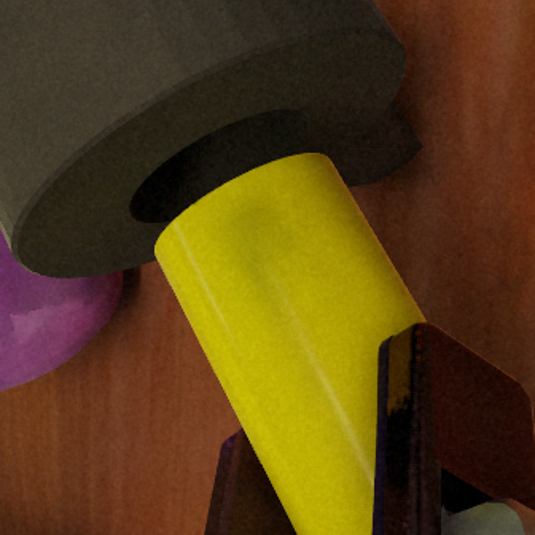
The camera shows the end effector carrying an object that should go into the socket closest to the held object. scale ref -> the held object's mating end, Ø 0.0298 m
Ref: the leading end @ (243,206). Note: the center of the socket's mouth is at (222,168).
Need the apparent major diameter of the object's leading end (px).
199 px

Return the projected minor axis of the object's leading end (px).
56 px

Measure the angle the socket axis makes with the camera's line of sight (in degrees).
71°

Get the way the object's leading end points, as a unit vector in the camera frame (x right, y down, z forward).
[-0.48, -0.83, 0.28]

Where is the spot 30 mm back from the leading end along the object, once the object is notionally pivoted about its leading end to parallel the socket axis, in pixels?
(342,386)

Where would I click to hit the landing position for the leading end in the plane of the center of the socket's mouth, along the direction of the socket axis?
(220,165)
